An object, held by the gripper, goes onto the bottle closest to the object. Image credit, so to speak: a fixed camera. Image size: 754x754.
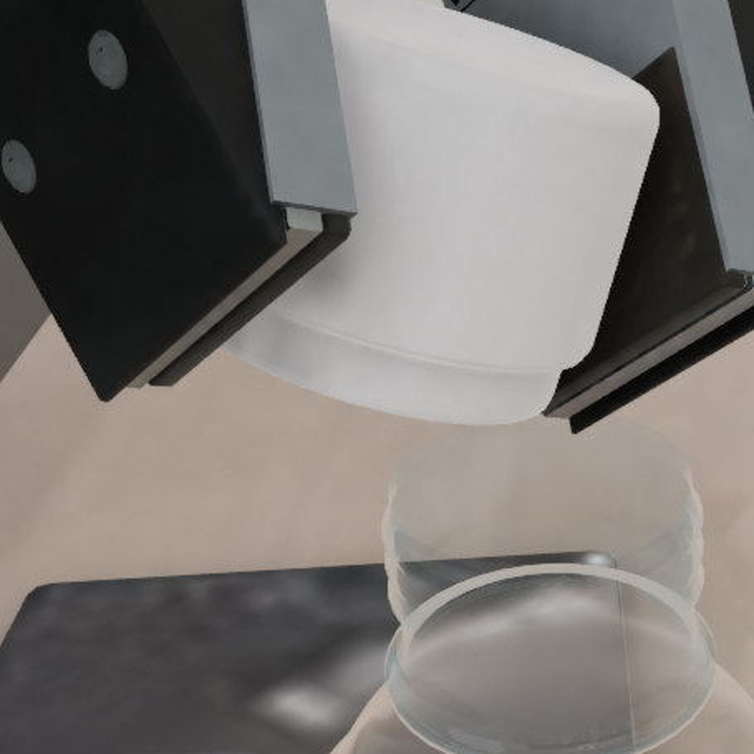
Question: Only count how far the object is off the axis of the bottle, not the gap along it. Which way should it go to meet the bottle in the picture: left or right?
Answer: Right
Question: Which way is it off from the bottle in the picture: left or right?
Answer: Left
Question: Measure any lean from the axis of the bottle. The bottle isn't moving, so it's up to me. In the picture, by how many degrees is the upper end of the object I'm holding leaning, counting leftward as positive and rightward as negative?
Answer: -20°
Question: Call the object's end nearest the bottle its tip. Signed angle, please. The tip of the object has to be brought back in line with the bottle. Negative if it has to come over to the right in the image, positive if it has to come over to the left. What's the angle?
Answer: -20°
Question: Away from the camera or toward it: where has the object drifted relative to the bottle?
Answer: Toward it
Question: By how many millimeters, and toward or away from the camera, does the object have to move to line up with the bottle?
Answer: 5 mm away from the camera.
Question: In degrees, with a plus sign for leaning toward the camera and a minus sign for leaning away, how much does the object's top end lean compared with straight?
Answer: -10°
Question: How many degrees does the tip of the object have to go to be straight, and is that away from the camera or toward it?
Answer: 10°, away from the camera
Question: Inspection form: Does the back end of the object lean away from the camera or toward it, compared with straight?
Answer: The back end leans 10° away from the camera.
